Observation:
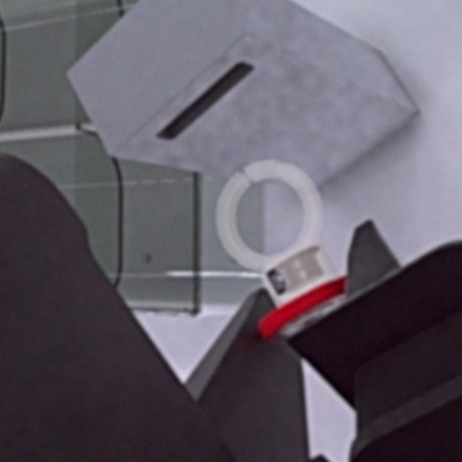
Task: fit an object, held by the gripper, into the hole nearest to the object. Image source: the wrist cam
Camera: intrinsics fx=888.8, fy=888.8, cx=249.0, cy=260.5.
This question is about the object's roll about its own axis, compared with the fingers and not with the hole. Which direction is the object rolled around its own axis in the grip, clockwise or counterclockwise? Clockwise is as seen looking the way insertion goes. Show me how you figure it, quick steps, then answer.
Across its leading end, its midline runs from (221, 184) to (265, 155)
Square in the fingers, that would run from (223, 185) to (264, 155)
So it's rolled about 5° clockwise
Answer: clockwise
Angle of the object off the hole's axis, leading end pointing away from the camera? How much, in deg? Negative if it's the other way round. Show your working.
If it were straight, the object would be seen about 68° from end-on
It's seen about 73° from end-on
Its rear end leans 73 - 68 = 5° away from the camera, so its leading end points towards the camera
Answer: -5
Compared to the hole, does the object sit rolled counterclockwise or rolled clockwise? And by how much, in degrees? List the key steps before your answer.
Across its leading end, its midline runs from (221, 184) to (265, 155)
Matched to the hole, that would run from (223, 185) to (263, 155)
So it's rolled about 6° clockwise
Answer: clockwise, 6°
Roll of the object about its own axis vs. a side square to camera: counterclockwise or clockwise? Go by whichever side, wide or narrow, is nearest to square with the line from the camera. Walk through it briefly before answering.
Across its leading end, its midline runs from (221, 184) to (265, 155)
Square to the camera, that would run from (219, 183) to (267, 156)
So it's rolled about 18° counterclockwise
Answer: counterclockwise
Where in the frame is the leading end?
(243, 170)
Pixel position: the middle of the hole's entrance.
(204, 102)
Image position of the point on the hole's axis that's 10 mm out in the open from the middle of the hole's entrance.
(225, 139)
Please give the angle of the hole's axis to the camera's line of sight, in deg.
63°
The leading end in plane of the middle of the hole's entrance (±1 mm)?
no
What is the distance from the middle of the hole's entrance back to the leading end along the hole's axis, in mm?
18.0 mm
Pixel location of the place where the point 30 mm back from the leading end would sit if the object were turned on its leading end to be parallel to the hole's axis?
(313, 292)
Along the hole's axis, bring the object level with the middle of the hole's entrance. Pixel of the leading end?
(204, 102)
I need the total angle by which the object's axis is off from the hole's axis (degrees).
5°
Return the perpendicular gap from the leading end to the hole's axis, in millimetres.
0.0 mm
